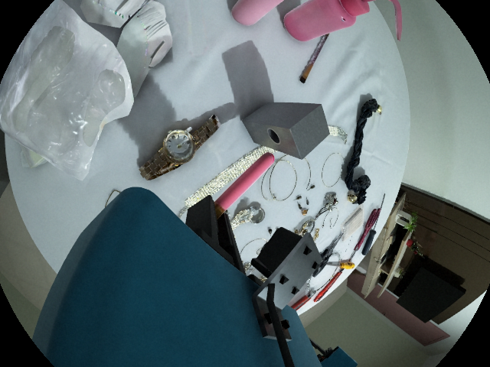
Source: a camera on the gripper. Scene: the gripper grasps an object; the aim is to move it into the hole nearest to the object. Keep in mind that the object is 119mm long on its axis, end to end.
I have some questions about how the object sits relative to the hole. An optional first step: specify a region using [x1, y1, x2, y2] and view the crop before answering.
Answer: [200, 110, 300, 210]
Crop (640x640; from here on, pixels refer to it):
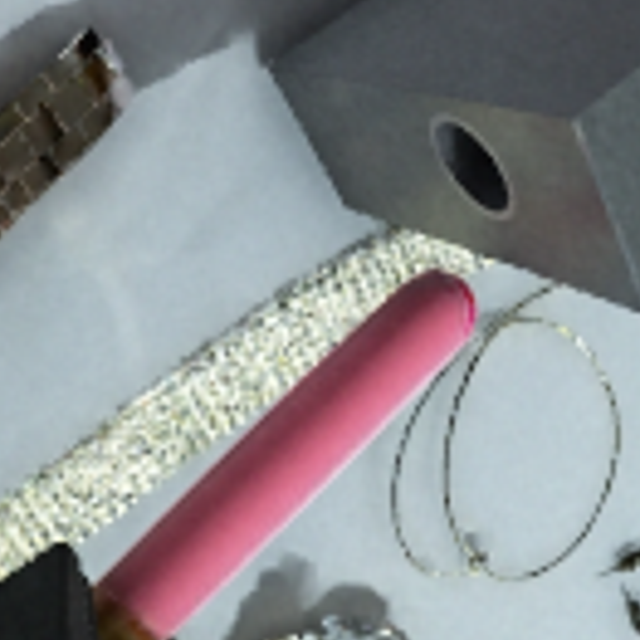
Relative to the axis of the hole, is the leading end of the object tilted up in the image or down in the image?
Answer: Up
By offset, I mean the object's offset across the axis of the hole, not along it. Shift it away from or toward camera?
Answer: Toward
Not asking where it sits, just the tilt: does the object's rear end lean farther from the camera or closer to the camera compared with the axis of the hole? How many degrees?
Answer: 8° closer
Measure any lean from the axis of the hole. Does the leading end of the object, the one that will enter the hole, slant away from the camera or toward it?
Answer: away
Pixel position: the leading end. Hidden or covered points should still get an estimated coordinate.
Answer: (462, 285)
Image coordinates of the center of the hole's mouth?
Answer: (472, 167)
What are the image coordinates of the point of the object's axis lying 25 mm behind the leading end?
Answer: (353, 393)
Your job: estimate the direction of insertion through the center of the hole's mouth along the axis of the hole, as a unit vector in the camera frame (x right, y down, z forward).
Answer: [0.75, -0.64, 0.16]
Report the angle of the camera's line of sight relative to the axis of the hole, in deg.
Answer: 65
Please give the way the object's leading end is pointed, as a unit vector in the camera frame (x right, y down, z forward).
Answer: [0.68, -0.68, 0.28]
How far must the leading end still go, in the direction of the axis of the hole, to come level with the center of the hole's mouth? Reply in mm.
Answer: 8 mm
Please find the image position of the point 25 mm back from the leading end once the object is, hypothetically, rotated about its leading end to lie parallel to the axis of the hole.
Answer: (339, 388)
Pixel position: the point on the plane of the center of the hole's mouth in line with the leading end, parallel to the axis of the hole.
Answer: (499, 254)
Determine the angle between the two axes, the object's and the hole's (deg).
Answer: 9
